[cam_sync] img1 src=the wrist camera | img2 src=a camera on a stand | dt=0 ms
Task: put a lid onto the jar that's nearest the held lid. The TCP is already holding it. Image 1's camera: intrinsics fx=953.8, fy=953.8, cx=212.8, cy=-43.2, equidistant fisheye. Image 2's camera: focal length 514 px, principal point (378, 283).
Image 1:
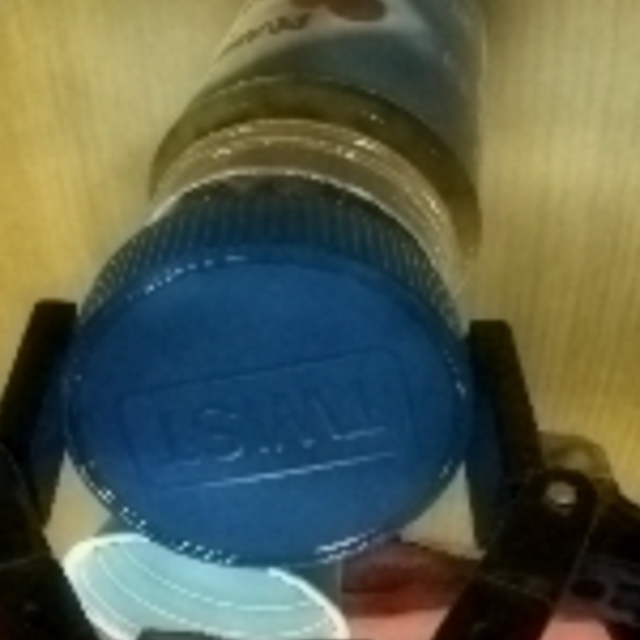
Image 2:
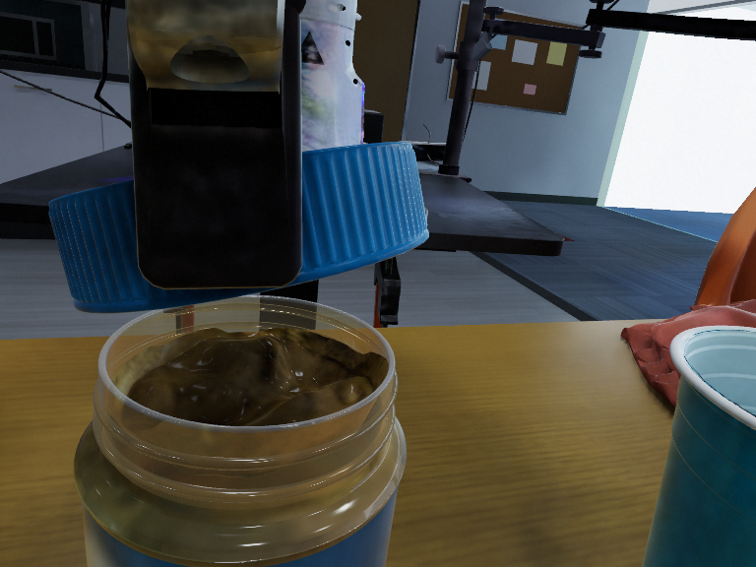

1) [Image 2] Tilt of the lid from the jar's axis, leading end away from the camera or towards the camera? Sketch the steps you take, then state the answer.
If it were straight, the lid would be seen about 72° from end-on
It's seen about 83° from end-on
Its back end leans 83 - 72 = 11° away from the camera, so its leading end points towards the camera
Answer: towards
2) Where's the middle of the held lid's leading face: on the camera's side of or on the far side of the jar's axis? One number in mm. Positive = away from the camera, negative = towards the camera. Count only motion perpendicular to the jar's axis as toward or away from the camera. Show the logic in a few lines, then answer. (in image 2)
Image 2: leading end at (263, 263), jar at (256, 345)
Image 1: leading end at (268, 366), jar at (287, 295)
Let g be the gap along the axis, d the offset away from image 2's camera, and s the offset to the right in image 2
s ≈ 0.6 mm
In image 2 it looks 17.6 mm out along the axis: 0.89 g + 0.45 d = 17.6
In image 1 it looks 0.6 mm across the axis (right is positive): 0.99 d + 0.16 s = 0.6
Solving: g = 19.5 mm, d = 0.5 mm
Answer: 0.5
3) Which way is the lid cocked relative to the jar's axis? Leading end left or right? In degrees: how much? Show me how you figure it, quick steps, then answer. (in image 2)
Leading end at (263, 263)
10 mm back along its center line: (253, 217)
If it were straight, that would be at (265, 218)
The difference has a component of 12.2 px left
At about 4.87 px/mm, that's 12.2 / 4.87 = 2.5 mm
Its back end leans asin(2.5 / 10) = 14° that way, so its leading end points right
Answer: right, 14°
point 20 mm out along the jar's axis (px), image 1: (264, 366)
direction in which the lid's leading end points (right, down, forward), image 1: [0.08, -0.16, 0.98]
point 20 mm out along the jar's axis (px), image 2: (260, 261)
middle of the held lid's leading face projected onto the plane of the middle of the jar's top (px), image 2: (259, 344)
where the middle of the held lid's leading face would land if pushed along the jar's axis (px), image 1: (290, 298)
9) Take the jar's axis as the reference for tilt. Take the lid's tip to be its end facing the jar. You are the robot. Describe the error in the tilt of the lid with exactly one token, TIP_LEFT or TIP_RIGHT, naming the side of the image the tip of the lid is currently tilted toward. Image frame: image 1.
TIP_LEFT
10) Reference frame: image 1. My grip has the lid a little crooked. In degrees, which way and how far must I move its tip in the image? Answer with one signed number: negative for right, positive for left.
-8°
